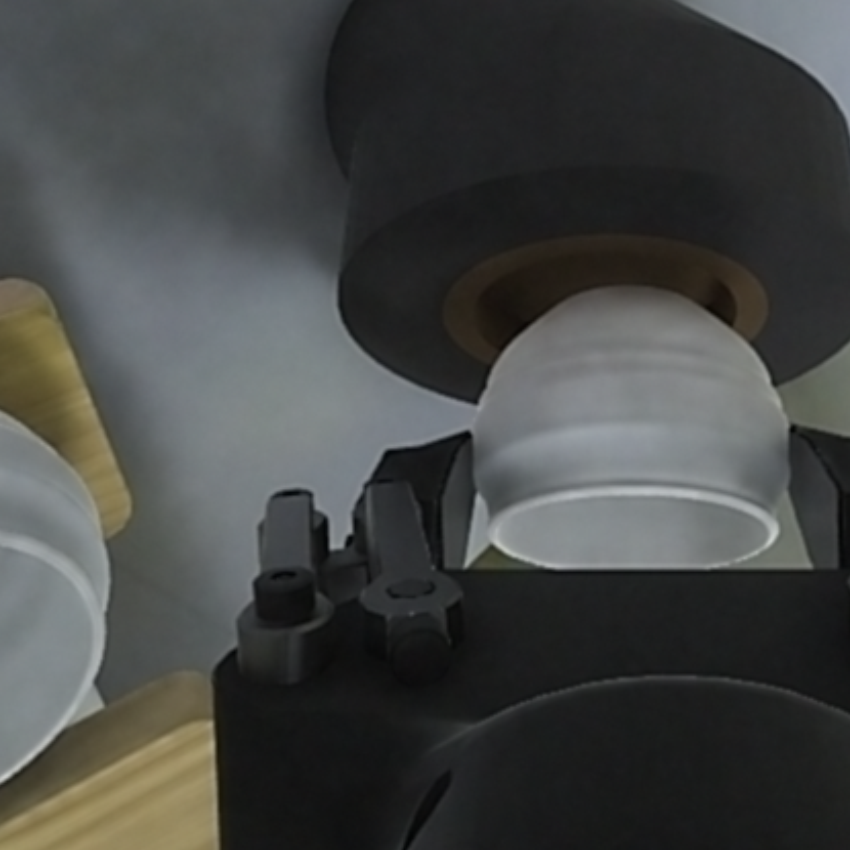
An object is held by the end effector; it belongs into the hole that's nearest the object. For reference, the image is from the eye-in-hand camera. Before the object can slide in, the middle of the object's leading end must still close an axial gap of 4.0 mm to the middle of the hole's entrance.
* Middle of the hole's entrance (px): (604,318)
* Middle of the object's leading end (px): (625,319)
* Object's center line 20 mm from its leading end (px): (628,411)
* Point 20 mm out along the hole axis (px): (607,406)
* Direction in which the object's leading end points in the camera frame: [0.02, -0.84, 0.54]
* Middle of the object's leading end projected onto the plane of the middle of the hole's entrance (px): (625,302)
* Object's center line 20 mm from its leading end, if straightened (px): (629,410)

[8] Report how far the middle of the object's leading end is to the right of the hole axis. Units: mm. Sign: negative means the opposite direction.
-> +4

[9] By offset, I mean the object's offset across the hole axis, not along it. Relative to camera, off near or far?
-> Near
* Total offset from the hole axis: 8 mm
